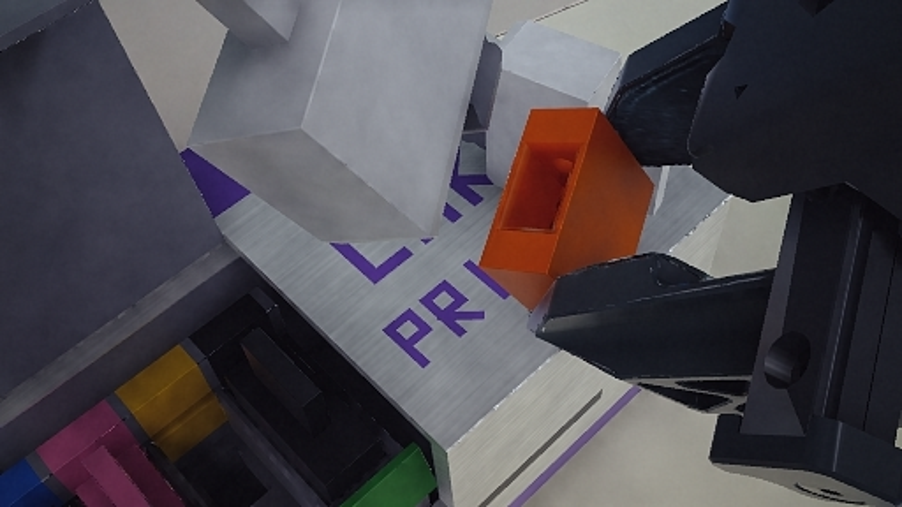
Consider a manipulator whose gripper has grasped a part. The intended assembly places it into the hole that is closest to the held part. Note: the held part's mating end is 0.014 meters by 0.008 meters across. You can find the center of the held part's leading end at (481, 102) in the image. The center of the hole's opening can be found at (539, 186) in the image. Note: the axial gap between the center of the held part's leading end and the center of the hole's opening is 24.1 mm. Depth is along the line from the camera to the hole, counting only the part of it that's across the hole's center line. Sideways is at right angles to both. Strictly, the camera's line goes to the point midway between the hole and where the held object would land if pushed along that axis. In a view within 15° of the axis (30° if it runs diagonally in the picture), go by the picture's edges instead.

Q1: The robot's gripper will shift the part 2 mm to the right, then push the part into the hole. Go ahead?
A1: Not yet. That move goes the wrong way. Turn the part 7° clockwise, as seen from its rear end. Move the part 2 mm to the left. Then slide it straight in.
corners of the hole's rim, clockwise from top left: (527, 145), (577, 145), (552, 229), (501, 226)
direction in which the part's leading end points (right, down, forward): [0.52, 0.43, 0.74]
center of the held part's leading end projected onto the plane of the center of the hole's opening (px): (551, 177)
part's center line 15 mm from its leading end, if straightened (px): (428, 45)
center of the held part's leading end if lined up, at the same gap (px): (468, 112)
